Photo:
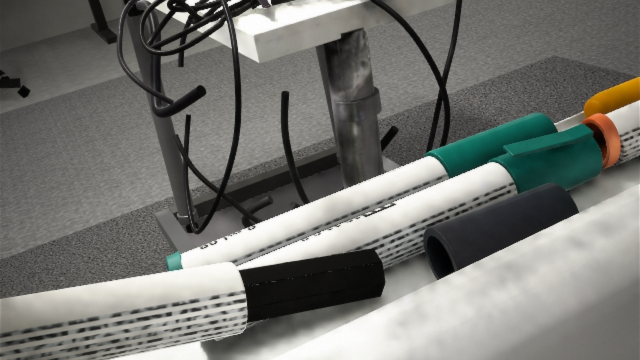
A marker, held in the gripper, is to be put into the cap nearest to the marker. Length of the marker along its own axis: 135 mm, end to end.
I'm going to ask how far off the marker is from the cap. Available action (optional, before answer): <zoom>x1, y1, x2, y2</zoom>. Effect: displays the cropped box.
<zoom>220, 20, 560, 360</zoom>
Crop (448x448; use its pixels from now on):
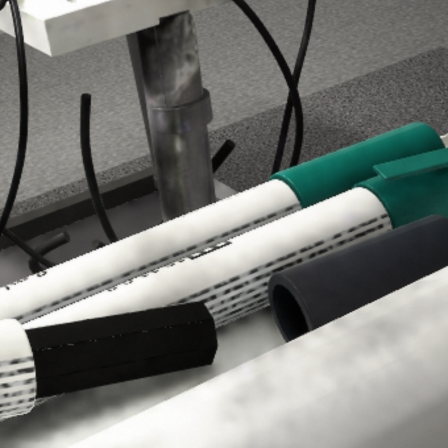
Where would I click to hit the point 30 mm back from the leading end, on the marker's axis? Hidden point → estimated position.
[63, 357]
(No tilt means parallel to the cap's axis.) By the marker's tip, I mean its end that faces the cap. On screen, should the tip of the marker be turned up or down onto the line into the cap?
up
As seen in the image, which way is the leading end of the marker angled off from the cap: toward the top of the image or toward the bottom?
bottom
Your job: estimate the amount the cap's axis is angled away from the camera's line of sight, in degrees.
69°
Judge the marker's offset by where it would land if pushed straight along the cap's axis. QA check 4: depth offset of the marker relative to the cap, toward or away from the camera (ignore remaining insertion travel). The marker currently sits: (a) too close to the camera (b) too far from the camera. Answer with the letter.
a
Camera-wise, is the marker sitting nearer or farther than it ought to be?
nearer
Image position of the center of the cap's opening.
[292, 317]
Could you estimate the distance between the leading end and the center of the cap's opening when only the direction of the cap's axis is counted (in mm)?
21 mm
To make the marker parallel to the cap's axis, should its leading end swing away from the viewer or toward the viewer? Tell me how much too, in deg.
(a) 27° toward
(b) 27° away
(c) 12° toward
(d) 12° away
c
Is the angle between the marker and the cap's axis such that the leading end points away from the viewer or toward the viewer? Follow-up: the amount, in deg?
away, 12°
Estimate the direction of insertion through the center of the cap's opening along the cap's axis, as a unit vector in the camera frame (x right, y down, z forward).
[0.91, -0.33, 0.25]
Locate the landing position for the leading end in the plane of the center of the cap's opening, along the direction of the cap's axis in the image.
[289, 297]
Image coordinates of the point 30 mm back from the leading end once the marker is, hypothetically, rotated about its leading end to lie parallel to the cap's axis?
[64, 388]
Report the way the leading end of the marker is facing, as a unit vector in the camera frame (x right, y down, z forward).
[0.91, -0.11, 0.40]
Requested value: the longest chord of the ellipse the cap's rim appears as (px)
73 px
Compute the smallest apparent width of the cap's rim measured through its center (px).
26 px
